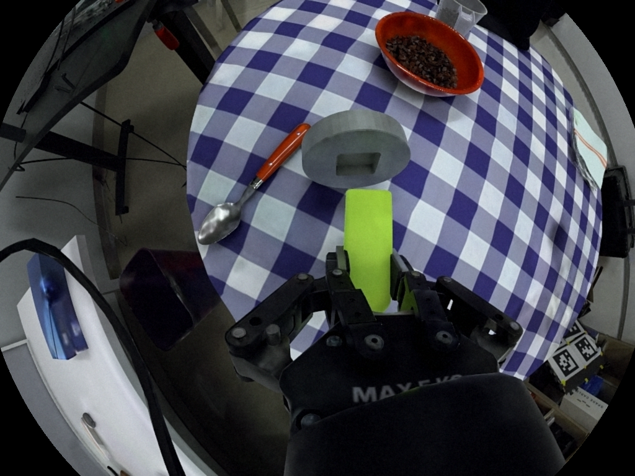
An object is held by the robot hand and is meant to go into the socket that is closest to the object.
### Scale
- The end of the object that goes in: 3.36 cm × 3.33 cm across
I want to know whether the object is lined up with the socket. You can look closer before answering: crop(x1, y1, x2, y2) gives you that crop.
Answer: crop(240, 80, 480, 320)
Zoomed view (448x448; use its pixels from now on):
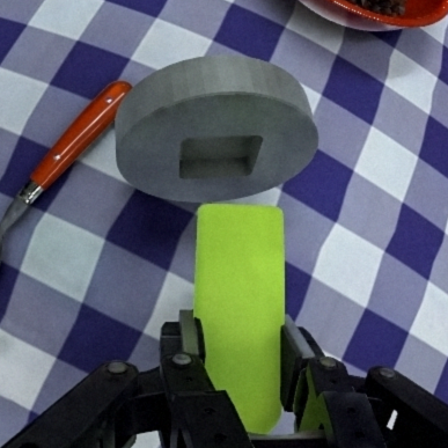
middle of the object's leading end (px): x=238, y=218
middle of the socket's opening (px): x=218, y=158
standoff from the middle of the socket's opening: 30 mm
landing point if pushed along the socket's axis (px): x=228, y=158
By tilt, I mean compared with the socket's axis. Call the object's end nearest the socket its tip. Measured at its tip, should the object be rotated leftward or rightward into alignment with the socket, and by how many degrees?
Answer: Leftward, 7.8°
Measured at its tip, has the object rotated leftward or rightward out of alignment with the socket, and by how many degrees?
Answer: Rightward, 7.8°
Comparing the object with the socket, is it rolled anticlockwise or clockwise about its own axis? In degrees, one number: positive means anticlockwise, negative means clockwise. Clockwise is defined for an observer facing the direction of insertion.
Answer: 5.3
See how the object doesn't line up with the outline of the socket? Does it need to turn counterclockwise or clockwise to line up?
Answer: clockwise
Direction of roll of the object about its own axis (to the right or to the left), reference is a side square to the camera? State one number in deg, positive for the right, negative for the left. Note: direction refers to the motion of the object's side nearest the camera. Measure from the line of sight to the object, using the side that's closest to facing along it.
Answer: 3.4
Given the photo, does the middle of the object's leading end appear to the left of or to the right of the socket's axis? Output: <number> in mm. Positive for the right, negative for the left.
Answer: 4
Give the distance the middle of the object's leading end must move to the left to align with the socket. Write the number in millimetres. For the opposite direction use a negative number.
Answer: 4
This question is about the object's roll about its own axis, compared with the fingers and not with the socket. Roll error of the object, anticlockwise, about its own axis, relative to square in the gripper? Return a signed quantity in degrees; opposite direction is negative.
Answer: 7.4
